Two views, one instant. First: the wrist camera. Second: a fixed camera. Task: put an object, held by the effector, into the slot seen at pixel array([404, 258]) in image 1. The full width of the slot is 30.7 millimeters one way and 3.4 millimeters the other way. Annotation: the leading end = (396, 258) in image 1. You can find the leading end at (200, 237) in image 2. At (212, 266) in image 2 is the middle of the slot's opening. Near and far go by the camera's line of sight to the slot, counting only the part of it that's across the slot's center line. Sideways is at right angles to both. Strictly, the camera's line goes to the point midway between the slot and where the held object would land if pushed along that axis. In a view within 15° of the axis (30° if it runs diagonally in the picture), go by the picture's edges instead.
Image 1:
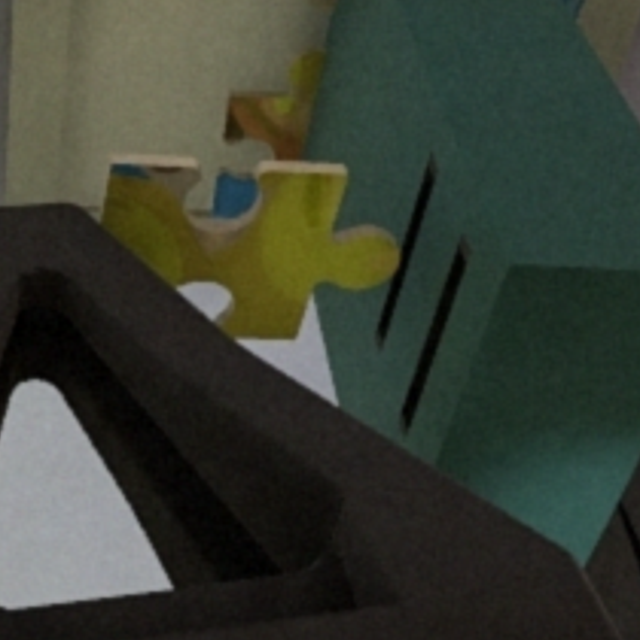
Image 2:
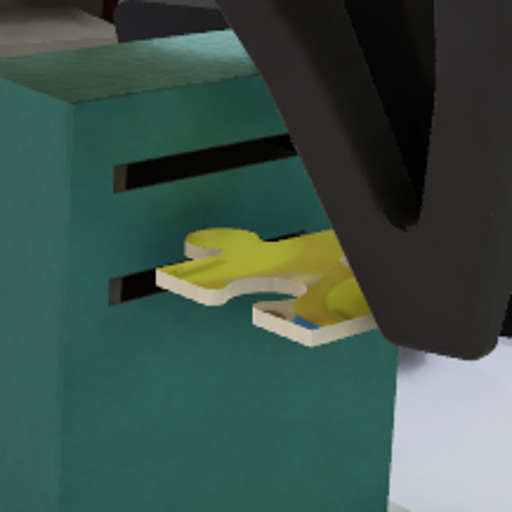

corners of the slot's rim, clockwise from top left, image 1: (428, 163), (434, 180), (382, 345), (377, 327)
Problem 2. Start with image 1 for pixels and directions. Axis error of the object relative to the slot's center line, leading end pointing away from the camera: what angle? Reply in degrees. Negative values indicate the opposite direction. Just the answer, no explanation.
4.0
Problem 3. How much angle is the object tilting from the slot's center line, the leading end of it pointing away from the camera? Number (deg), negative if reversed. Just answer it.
4.0
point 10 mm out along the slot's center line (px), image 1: (332, 254)
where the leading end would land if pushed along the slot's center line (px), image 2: (182, 230)
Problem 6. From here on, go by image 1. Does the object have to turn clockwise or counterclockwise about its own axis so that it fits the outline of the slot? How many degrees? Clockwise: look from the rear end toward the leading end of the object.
counterclockwise, 0.4 degrees
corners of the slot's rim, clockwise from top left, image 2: (121, 277), (295, 233), (294, 256), (120, 302)
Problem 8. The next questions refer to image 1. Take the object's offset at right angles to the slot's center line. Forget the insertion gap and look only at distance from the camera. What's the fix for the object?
Move it away from the camera.
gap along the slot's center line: 3.8 mm
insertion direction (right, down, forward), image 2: [-0.74, -0.16, 0.66]
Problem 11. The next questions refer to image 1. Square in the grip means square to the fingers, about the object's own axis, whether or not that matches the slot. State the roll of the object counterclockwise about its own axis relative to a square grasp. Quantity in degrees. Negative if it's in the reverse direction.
-1.4
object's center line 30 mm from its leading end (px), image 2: (351, 291)
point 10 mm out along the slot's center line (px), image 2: (260, 287)
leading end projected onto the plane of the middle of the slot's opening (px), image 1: (425, 260)
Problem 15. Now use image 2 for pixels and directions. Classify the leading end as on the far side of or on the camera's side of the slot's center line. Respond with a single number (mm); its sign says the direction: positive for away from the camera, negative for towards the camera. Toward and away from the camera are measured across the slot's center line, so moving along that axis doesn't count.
-8.0
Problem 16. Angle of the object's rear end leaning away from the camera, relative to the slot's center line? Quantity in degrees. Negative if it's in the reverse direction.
-3.6
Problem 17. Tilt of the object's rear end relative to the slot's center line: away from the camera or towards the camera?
towards
